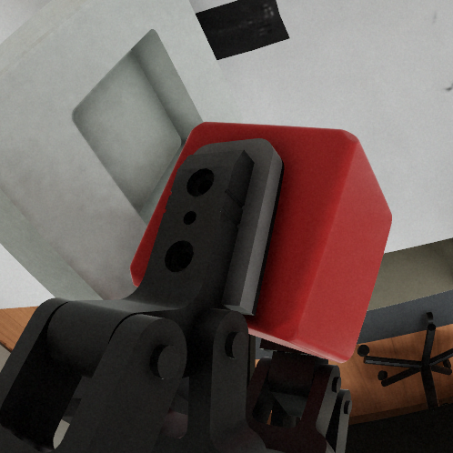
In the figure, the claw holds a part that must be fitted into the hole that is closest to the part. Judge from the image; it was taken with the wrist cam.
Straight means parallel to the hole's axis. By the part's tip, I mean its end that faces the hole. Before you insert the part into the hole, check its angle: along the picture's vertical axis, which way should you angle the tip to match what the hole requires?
Down
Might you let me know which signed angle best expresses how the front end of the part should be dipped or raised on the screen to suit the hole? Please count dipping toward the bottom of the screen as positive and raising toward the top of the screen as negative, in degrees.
+9°
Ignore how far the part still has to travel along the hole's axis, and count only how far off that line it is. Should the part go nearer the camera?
No
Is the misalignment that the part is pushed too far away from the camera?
No
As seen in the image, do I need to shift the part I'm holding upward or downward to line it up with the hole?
upward
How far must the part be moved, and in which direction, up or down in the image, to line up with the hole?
33.0 mm up
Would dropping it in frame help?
No
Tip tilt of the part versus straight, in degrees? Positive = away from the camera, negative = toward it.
+6°
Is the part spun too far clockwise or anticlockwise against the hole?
anticlockwise
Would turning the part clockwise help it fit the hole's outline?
Yes.
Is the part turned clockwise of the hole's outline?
No.
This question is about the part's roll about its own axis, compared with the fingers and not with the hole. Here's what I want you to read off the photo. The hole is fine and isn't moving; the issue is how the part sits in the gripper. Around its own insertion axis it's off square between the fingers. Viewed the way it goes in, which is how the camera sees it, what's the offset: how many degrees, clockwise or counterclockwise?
2 degrees counterclockwise
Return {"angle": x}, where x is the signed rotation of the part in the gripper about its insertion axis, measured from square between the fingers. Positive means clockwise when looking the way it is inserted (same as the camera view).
{"angle": -2}
